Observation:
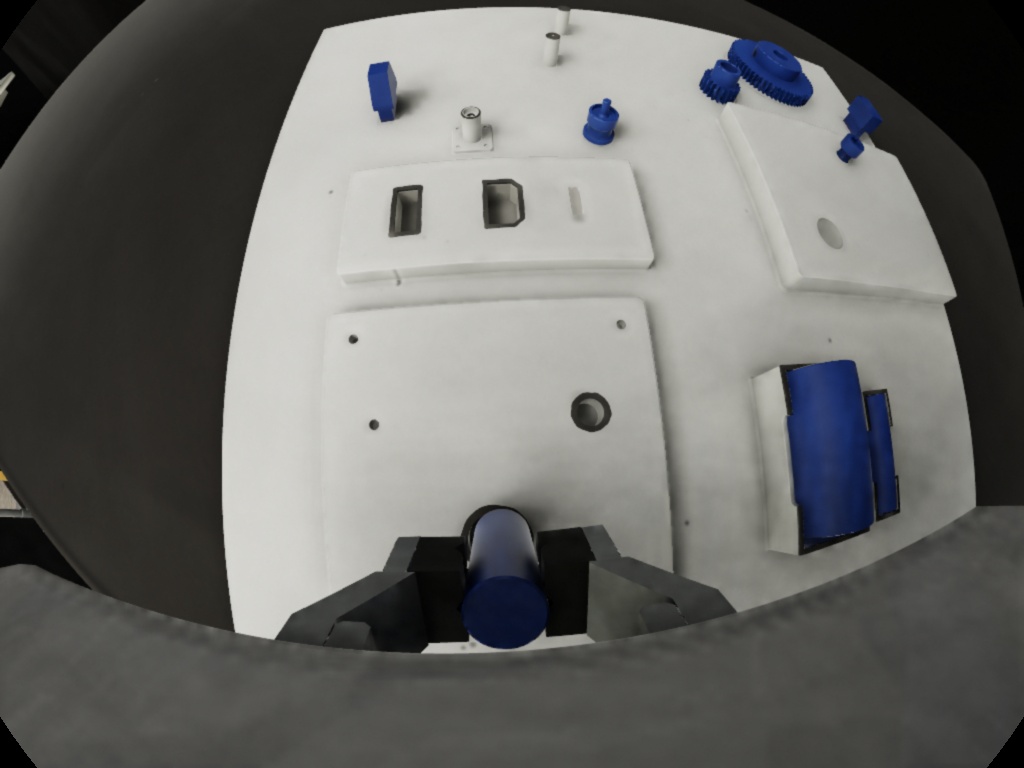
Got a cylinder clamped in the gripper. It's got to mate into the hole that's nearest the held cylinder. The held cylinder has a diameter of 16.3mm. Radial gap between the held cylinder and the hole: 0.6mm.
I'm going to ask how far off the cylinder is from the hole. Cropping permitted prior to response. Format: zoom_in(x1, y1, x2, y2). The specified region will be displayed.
zoom_in(420, 440, 600, 620)
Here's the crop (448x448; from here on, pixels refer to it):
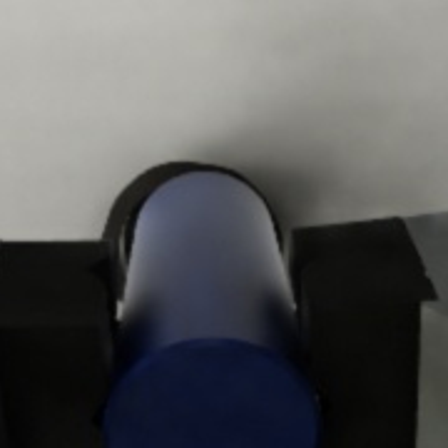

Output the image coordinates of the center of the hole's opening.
(192, 250)

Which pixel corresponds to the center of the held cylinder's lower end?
(204, 235)

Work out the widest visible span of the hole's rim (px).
146

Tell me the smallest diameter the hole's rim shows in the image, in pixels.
140

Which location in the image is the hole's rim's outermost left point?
(118, 250)

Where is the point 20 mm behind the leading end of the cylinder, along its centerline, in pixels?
(206, 295)

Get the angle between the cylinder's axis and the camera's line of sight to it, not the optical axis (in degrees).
18

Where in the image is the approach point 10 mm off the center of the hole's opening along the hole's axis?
(191, 263)

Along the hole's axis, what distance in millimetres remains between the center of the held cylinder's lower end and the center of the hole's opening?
Can't tell exactly when looking along the axis: probably 0 to 9 mm. A side view would help.

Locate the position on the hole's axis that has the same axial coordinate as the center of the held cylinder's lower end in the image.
(192, 254)

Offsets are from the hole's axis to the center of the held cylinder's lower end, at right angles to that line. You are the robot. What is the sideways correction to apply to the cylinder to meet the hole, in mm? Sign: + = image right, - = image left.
-1 mm

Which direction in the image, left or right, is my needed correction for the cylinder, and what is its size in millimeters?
Left, 1 mm

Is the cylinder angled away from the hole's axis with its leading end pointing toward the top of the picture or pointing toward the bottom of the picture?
Up

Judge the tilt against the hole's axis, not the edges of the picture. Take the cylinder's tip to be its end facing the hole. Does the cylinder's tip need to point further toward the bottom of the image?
Yes

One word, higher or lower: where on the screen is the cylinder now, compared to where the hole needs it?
higher
